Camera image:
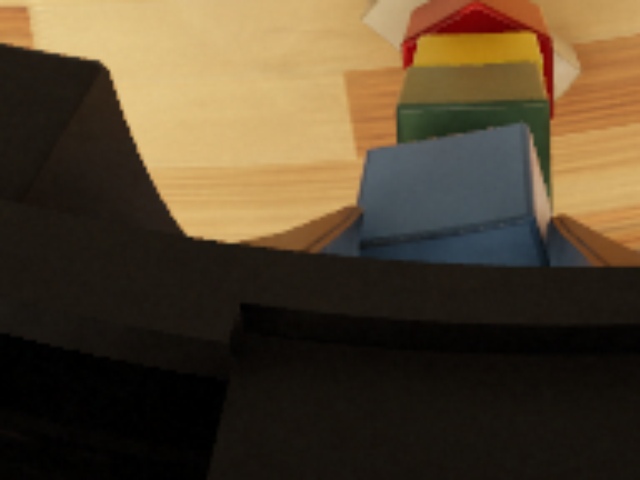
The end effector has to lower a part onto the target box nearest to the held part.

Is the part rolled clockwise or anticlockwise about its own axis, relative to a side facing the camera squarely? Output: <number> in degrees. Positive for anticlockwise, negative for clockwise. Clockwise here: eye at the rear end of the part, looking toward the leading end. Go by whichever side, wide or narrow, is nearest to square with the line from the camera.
14

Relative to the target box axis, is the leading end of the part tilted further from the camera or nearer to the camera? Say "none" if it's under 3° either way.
nearer

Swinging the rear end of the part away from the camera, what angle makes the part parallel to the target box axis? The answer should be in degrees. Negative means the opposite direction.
-14

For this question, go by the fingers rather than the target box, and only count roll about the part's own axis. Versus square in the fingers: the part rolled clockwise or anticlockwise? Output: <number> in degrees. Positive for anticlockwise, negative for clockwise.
16

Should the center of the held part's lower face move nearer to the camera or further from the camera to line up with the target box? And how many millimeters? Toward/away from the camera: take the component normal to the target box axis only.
nearer, 0.5 mm

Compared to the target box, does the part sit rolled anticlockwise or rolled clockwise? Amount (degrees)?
anticlockwise, 11°

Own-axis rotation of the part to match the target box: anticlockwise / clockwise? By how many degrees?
clockwise, 11°
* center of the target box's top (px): (474, 171)
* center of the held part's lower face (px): (465, 201)
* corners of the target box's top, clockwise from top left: (394, 104), (549, 100), (552, 233), (401, 237)
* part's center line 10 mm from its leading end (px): (465, 235)
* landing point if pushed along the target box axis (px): (466, 174)
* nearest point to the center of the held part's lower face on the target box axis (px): (474, 199)
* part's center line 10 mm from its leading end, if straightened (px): (465, 224)
